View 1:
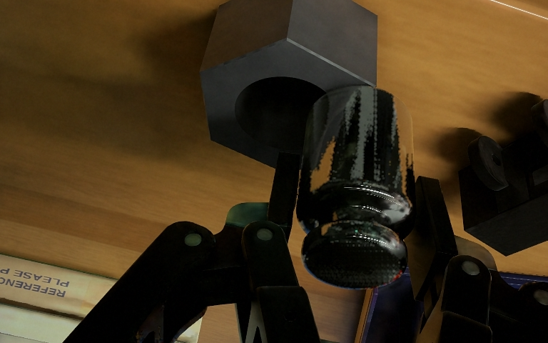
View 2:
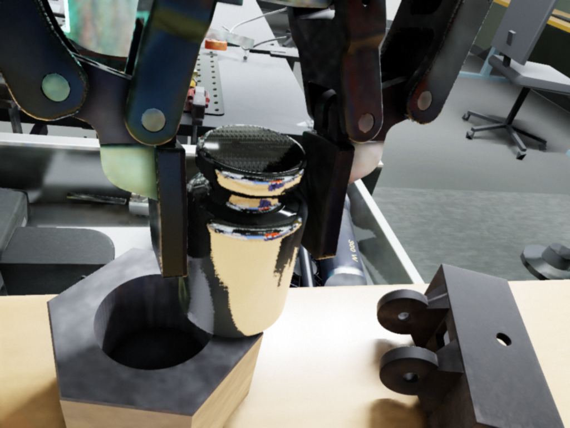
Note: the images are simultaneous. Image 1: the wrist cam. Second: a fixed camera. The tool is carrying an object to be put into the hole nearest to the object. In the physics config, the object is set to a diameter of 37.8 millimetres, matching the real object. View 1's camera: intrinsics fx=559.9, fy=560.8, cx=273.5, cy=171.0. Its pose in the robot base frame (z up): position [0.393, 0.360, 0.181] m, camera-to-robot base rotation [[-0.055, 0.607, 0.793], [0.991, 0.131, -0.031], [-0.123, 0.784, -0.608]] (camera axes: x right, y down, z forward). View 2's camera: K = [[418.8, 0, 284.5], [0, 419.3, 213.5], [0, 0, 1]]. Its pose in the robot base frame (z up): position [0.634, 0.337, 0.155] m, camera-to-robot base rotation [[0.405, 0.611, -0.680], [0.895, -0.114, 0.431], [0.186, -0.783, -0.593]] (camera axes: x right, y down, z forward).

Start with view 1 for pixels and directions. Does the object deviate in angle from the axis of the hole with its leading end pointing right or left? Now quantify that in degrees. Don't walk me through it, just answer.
0.0°
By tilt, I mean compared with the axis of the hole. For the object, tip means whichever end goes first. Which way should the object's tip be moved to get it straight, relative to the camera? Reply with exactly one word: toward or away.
toward
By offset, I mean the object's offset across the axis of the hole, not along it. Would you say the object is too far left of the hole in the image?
No
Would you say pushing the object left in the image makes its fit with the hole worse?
No
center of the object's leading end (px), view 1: [358, 122]
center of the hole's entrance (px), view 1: [286, 115]
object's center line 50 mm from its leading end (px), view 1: [354, 238]
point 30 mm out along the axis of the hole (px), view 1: [276, 180]
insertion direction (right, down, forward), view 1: [0.12, -0.78, 0.61]
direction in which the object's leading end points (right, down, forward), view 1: [0.12, -0.77, 0.63]
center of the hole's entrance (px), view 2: [157, 316]
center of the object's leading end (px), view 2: [232, 295]
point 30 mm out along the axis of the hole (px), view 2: [158, 249]
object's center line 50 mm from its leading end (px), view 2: [250, 176]
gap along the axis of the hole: 0.6 mm
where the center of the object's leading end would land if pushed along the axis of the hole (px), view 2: [232, 296]
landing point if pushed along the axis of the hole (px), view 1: [358, 121]
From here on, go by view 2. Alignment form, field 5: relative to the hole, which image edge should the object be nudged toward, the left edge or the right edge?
Left edge
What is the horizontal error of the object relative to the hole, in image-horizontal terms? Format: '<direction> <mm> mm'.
right 24.5 mm
